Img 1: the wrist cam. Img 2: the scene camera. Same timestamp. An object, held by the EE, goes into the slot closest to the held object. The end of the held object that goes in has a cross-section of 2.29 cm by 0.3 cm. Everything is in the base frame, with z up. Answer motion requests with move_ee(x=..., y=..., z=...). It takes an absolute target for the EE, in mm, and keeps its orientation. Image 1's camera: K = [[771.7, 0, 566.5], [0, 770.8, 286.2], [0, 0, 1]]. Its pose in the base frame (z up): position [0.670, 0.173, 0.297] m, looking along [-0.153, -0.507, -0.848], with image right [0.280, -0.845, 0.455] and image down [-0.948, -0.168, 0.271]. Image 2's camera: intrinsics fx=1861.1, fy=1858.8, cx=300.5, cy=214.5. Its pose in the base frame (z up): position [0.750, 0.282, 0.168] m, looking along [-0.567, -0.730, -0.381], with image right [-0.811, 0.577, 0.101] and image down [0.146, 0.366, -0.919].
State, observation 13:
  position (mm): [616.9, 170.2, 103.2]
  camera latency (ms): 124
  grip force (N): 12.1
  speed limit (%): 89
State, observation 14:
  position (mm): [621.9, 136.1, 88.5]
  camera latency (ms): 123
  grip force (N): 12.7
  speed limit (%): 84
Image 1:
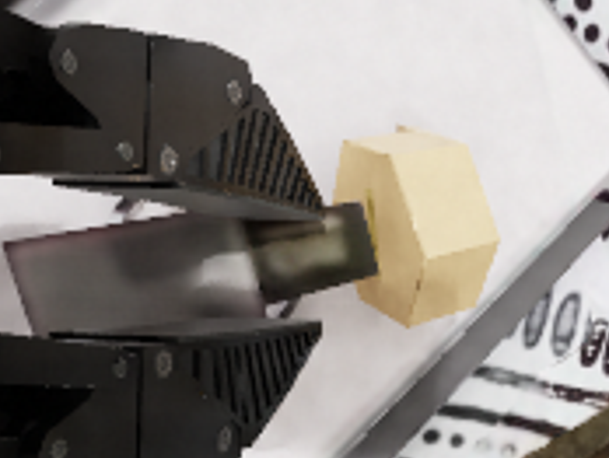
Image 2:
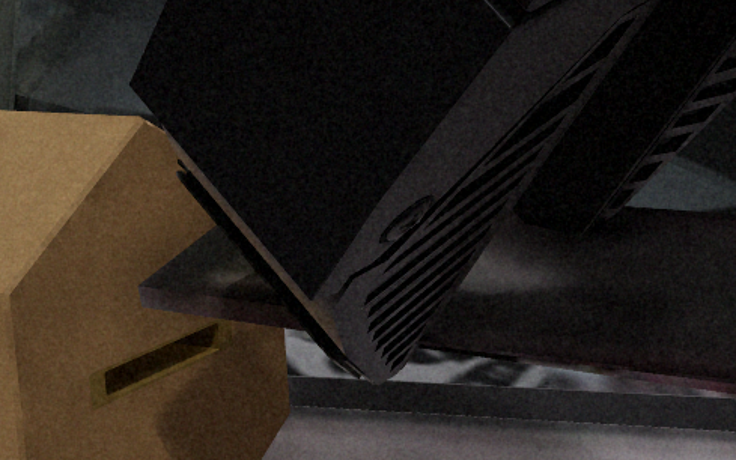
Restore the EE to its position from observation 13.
move_ee(x=616.9, y=170.2, z=103.2)

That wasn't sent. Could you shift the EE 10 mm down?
move_ee(x=621.9, y=136.1, z=78.5)
